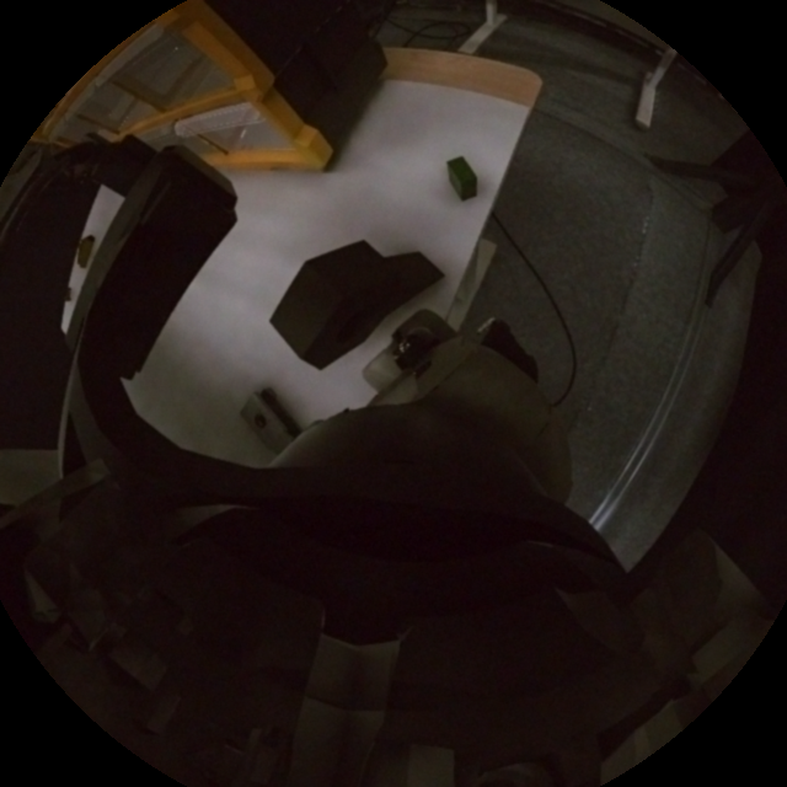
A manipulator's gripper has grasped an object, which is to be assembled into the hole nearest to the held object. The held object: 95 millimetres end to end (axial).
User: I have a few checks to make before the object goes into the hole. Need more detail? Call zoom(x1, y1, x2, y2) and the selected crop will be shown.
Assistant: zoom(300, 280, 430, 410)
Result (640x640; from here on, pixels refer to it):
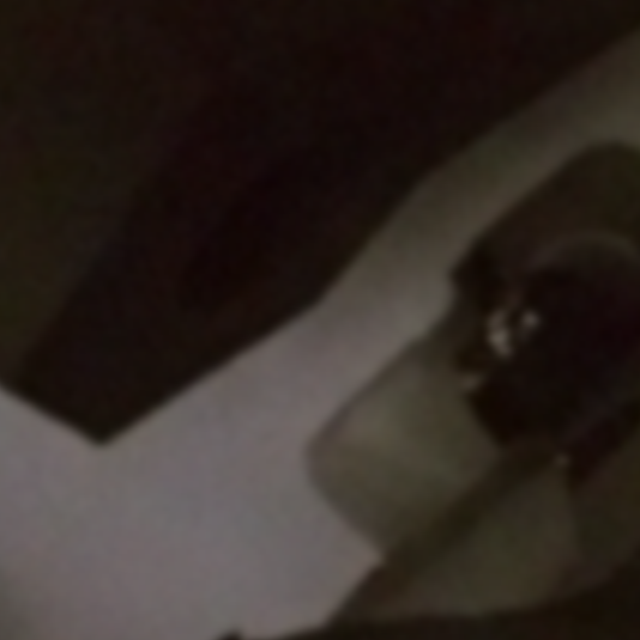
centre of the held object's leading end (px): (383, 370)
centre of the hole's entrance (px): (276, 222)
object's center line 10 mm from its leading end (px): (447, 439)
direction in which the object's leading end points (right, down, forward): [-0.68, -0.72, -0.14]
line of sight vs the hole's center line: 71°
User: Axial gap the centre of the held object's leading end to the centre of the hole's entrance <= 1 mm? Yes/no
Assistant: no
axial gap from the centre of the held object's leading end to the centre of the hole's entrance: 21 mm
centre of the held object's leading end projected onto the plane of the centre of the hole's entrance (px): (254, 232)
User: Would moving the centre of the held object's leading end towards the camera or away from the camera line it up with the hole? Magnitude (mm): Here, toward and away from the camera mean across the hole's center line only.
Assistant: 3 mm away
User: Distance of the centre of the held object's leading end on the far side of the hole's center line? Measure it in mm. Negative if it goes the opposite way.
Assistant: -3
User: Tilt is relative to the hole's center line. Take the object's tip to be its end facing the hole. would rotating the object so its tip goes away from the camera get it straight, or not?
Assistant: yes
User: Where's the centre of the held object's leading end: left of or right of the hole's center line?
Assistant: left
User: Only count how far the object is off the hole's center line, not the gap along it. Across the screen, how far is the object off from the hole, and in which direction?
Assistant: 2 mm to the left
